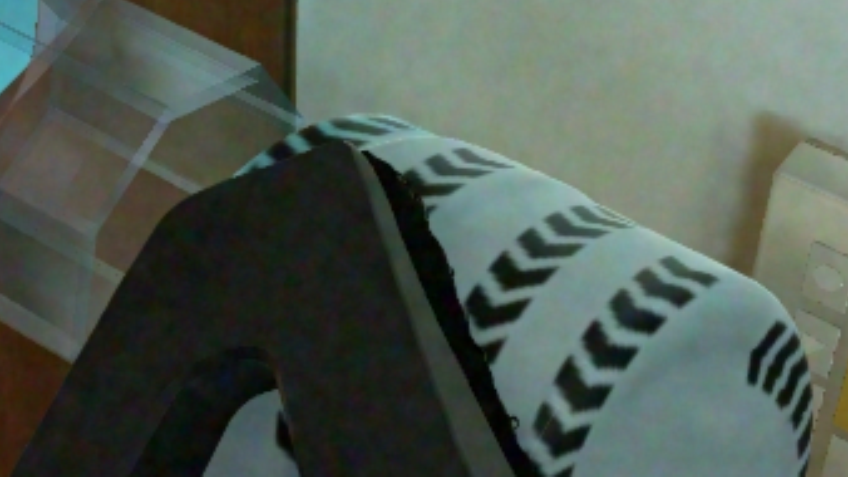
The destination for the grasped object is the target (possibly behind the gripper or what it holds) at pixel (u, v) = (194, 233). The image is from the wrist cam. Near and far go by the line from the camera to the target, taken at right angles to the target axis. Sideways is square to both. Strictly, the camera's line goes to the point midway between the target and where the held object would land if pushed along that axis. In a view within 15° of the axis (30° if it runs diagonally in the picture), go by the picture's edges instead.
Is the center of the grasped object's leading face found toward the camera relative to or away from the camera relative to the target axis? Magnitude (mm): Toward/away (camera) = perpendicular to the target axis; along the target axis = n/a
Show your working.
Leading end at [314, 324], target at [194, 233]
Gap along the axis ≈ 10.5 mm
Pushed straight on, it lands at [203, 264]
Its miss has a component of 23.2 px away from the camera
Scale that way ≈ 6.68 px/mm
Offset = 23.2 / 6.68 = 3.5 mm
Final answer: away, 3.5 mm
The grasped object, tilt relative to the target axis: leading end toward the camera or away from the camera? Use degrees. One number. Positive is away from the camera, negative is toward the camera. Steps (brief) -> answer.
If it were straight, the grasped object would be seen about 65° from end-on
It's seen about 46° from end-on
Its tail end leans 65 - 46 = 19° toward the camera, so its leading end points away from the camera
Final answer: 19
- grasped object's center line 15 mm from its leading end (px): [454, 404]
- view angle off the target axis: 60 degrees
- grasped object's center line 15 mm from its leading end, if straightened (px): [486, 418]
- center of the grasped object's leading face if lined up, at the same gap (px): [307, 293]
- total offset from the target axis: 3.9 mm
